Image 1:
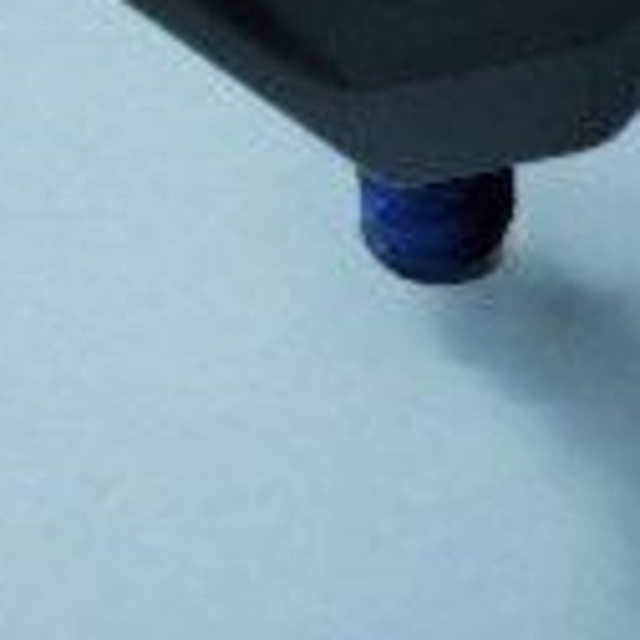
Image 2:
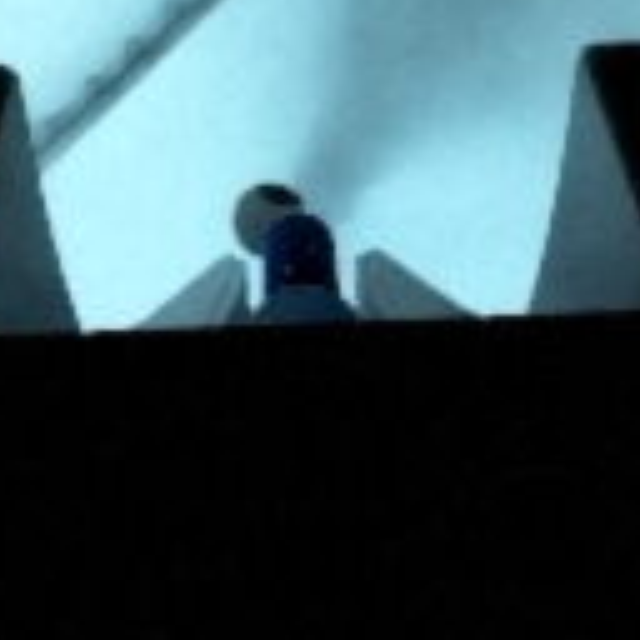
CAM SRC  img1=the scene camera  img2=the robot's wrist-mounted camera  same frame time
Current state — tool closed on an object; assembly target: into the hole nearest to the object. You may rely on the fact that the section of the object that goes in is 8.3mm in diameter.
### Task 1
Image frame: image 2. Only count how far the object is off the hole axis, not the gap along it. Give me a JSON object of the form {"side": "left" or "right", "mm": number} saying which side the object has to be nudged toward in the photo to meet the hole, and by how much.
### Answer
{"side": "left", "mm": 4}
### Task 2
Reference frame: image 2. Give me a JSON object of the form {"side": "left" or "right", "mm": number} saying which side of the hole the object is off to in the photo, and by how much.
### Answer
{"side": "right", "mm": 4}
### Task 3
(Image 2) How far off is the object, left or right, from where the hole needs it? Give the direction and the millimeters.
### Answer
4 mm right
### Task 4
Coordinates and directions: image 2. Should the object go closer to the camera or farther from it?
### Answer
Farther
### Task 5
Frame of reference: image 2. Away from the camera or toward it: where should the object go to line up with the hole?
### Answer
Away from it
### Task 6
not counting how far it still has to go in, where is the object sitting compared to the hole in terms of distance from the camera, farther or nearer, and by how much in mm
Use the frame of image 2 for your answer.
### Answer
nearer, 1 mm
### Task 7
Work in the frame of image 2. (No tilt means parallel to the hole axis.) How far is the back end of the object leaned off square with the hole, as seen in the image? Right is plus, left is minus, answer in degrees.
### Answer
7°
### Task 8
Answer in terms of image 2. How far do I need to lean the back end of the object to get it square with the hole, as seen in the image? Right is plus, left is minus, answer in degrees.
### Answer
-7°
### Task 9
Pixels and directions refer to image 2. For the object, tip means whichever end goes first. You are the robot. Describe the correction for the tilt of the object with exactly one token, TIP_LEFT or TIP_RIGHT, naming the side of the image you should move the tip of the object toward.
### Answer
TIP_RIGHT
